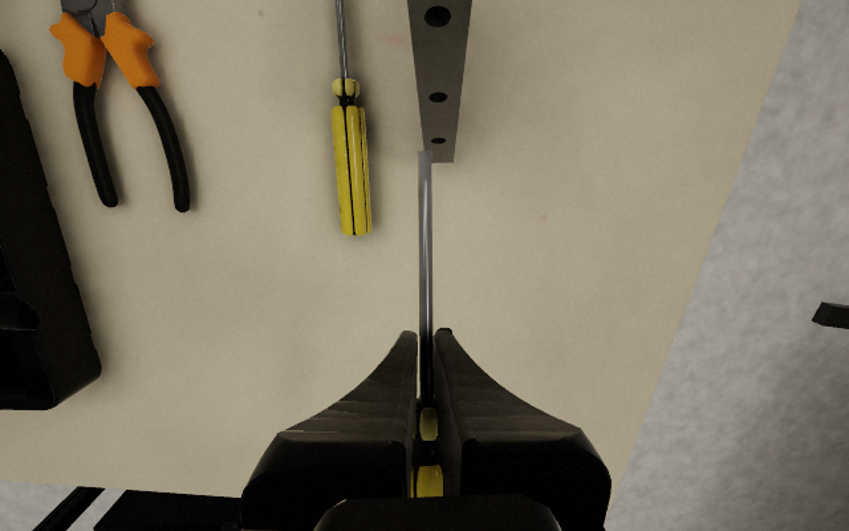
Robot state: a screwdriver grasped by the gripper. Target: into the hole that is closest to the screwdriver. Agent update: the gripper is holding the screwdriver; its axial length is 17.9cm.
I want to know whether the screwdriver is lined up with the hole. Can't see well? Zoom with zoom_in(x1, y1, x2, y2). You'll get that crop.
zoom_in(330, 80, 490, 240)
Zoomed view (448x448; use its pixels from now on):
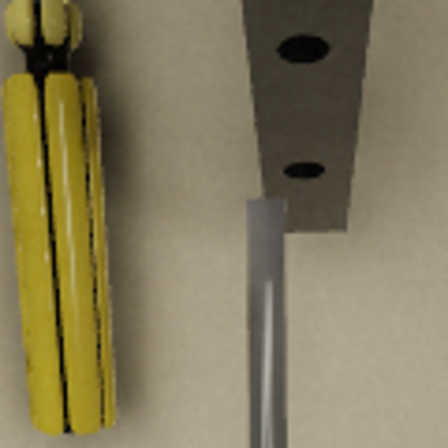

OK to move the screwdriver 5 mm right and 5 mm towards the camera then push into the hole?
Yes. It's already straight, so go ahead.

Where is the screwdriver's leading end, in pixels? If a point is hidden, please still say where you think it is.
[265, 199]

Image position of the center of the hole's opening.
[303, 49]

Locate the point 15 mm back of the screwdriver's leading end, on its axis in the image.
[266, 312]

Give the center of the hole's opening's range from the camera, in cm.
13.3 cm

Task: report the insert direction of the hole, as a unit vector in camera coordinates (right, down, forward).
[-0.01, -1.00, 0.06]

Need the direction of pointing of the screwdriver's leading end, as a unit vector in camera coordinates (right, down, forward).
[-0.01, -1.00, 0.04]

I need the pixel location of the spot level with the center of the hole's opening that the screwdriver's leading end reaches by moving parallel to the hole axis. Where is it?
[264, 72]
